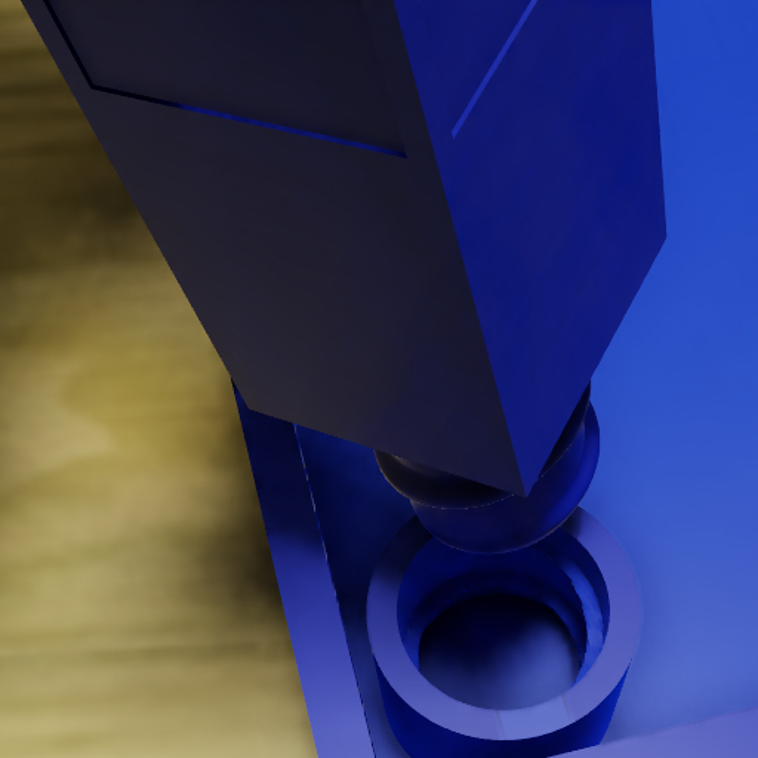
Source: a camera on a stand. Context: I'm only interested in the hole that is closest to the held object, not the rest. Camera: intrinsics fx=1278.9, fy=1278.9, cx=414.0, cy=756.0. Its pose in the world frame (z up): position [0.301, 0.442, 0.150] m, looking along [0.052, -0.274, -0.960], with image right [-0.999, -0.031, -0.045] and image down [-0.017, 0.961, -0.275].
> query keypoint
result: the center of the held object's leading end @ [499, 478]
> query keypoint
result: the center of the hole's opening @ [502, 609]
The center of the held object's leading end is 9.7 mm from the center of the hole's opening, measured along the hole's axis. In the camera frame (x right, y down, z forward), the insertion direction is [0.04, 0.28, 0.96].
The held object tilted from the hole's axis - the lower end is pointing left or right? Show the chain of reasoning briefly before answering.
Lower end at [499, 478]
50 mm back along its center line: [388, 102]
If it were straight, that would be at [513, 146]
The difference has a component of 127.8 px left
At about 13.51 px/mm, that's 127.8 / 13.51 = 9.5 mm
Its tail end leans asin(9.5 / 50) = 11° that way, so its lower end points right
Answer: Right
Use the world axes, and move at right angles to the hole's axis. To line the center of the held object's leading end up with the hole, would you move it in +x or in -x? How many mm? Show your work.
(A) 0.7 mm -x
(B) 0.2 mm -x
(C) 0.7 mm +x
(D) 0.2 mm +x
Move right ≈ 1.0 mm, along [-1.00, 0.03, 0.00]
Move away from the camera ≈ -11.4 mm, along [-0.03, -1.00, 0.00]
x: 1.0 × -1.0 + -11.4 × -0.03 = -0.7 mm
Answer: A
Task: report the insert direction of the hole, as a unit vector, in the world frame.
[0.00, 0.00, -1.00]
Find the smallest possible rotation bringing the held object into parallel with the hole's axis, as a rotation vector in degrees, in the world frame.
[-6, -11, 0]
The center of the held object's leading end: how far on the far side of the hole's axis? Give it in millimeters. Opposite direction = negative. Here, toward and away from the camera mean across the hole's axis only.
11.4
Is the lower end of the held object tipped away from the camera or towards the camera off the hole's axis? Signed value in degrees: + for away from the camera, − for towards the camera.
-6
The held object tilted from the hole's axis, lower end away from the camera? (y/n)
No
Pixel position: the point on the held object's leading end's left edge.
[409, 485]
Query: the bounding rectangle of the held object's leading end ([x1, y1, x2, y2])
[411, 401, 590, 559]
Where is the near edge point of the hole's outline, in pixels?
[498, 710]
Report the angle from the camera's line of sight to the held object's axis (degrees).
35°
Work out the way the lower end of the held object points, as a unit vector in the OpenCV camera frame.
[0.23, 0.37, 0.90]
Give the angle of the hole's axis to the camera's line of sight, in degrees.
23°
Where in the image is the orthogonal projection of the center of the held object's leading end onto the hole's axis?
[504, 574]
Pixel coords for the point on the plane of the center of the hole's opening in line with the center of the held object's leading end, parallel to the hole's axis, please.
[498, 518]
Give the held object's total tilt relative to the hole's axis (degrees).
12°
